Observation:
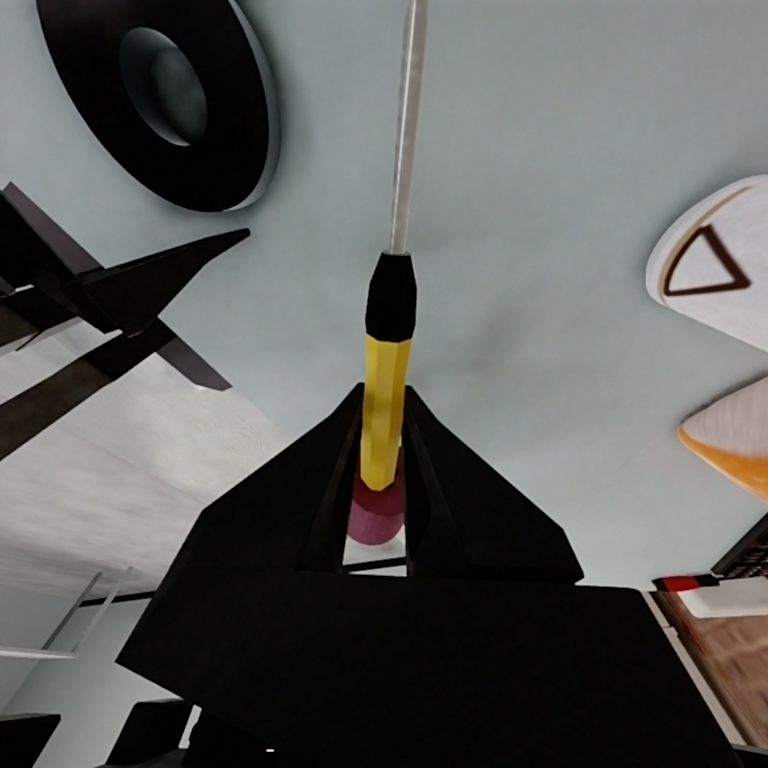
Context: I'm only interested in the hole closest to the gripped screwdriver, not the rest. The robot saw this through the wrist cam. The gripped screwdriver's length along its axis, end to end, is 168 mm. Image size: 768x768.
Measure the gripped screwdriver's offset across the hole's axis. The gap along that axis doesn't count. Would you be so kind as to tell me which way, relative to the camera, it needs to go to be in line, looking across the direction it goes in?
Away from the camera

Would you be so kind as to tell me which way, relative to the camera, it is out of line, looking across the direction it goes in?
Toward the camera

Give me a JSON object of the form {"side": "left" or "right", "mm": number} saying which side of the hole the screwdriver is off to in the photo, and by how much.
{"side": "left", "mm": 2.0}

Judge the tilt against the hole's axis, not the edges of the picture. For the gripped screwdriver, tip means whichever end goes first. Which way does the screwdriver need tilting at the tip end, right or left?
Left
